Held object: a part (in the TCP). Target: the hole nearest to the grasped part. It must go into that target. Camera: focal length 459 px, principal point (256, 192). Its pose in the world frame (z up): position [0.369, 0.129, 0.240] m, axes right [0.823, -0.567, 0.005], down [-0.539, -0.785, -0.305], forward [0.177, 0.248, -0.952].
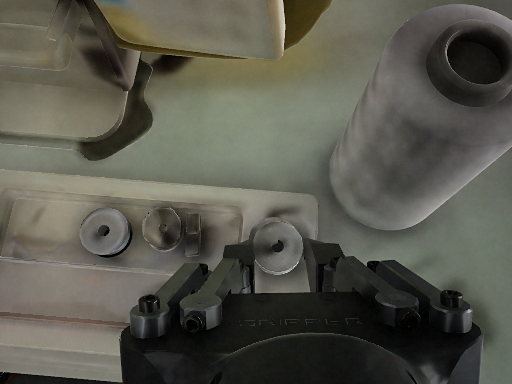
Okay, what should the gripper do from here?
Shift the part 1 mm left and 5 mm up in the image. Then guide it straight in.
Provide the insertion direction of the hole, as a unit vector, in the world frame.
[0.00, 0.00, -1.00]
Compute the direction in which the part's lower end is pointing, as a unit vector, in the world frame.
[0.01, 0.00, -1.00]
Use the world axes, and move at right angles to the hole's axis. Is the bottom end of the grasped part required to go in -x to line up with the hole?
no
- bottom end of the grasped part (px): (276, 250)
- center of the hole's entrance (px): (273, 242)
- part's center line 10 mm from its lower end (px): (277, 246)
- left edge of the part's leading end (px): (252, 250)
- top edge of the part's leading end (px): (276, 226)
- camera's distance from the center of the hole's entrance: 24.4 cm
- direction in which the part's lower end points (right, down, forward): [0.00, 0.30, 0.95]
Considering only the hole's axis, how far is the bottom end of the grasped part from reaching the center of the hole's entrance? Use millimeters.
Unclear from nearly end-on: probably 0 to 12 mm. A side view would help.
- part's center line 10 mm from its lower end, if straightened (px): (277, 246)
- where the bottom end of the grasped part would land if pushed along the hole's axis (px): (276, 250)
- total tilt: 1 deg
